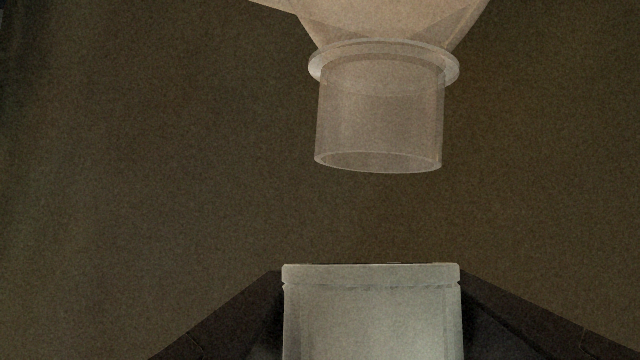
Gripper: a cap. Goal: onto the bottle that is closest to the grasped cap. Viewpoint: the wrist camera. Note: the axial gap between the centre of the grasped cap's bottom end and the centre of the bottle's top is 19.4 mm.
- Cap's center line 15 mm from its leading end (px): [371, 347]
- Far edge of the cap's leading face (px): [369, 262]
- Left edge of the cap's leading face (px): [282, 264]
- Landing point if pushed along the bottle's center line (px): [375, 160]
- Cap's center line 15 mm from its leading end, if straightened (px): [363, 346]
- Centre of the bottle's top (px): [376, 163]
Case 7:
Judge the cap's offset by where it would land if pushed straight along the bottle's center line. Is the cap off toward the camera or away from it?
toward
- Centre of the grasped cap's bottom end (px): [369, 263]
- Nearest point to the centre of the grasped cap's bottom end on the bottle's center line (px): [370, 263]
